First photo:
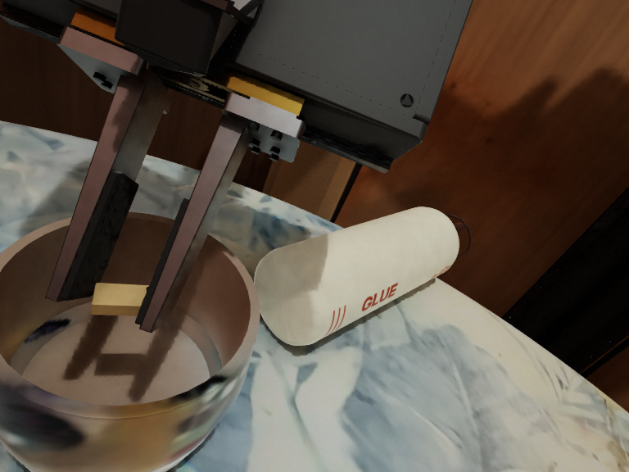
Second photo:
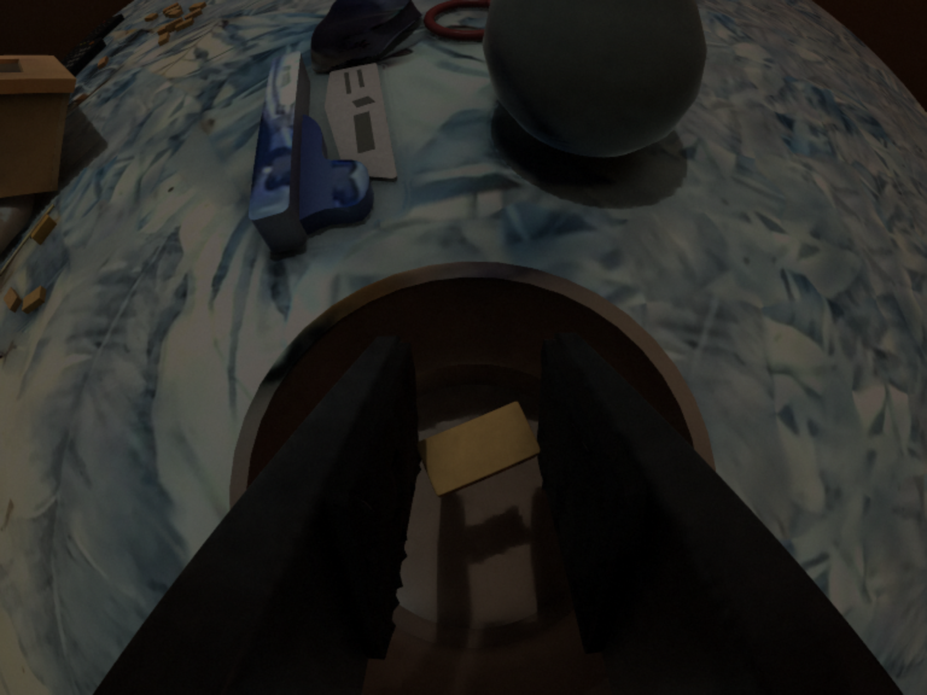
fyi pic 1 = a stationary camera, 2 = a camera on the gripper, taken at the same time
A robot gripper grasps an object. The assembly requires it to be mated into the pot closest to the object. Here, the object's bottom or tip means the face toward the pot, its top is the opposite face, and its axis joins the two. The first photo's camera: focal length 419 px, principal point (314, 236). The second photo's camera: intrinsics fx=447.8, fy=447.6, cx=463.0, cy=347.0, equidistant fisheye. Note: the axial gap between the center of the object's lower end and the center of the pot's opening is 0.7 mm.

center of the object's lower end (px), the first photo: (123, 304)
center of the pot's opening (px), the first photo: (135, 293)
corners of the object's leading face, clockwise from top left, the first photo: (95, 292), (152, 295), (151, 316), (91, 315)
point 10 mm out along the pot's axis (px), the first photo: (138, 275)
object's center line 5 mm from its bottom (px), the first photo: (124, 295)
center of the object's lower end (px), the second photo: (478, 453)
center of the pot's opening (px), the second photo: (472, 492)
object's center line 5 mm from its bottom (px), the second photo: (478, 448)
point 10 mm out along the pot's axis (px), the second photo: (471, 488)
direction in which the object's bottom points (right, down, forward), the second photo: [0.02, 0.38, 0.92]
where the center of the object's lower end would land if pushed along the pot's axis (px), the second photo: (478, 453)
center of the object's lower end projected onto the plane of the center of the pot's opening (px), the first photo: (123, 306)
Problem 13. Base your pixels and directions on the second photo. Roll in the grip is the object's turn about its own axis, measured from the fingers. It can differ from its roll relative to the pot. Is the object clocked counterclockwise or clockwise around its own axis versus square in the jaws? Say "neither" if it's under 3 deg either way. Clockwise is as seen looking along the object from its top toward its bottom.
counterclockwise
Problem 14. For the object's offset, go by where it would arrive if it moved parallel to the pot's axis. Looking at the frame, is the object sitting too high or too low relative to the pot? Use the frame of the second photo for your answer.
Too high
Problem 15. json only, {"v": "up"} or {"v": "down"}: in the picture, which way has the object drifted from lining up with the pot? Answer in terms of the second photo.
{"v": "up"}
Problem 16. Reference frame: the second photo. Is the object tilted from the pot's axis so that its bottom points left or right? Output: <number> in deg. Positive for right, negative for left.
0
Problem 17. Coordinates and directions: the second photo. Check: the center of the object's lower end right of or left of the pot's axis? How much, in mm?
right, 1.1 mm
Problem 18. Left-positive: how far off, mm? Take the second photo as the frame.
-1.1 mm
